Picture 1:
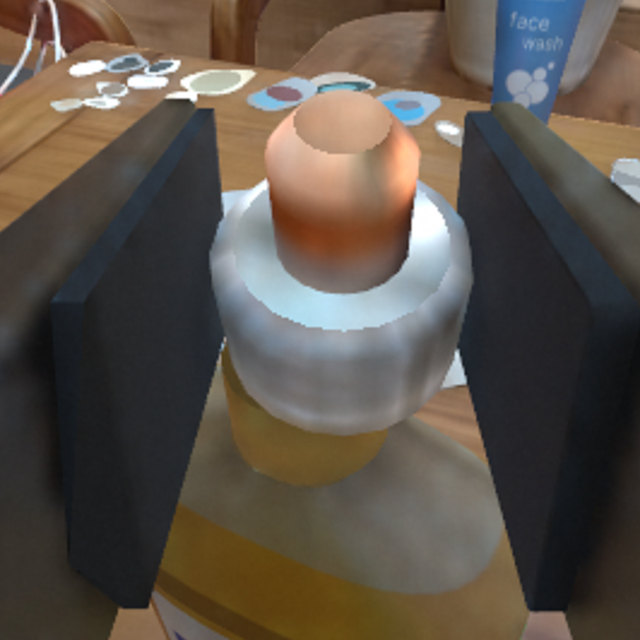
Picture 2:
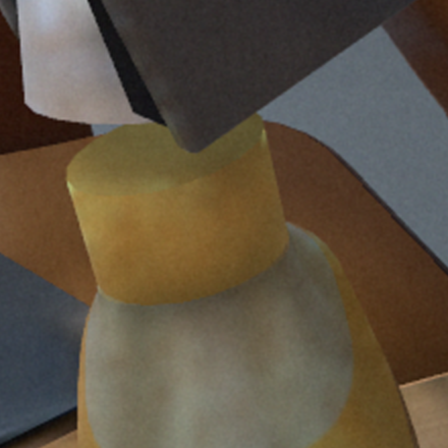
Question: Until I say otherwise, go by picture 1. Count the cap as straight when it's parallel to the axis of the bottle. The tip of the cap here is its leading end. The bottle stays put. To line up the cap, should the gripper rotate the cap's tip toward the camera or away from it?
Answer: Rotate the tip 12.8° toward the camera.

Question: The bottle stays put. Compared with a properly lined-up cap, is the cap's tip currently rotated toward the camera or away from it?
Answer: The tip is rotated 12.8° away from the camera.

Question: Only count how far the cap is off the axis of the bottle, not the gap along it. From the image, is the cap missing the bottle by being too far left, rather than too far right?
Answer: No

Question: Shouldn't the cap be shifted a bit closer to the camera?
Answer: No

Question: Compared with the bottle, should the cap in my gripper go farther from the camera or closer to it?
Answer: It should go farther from the camera.
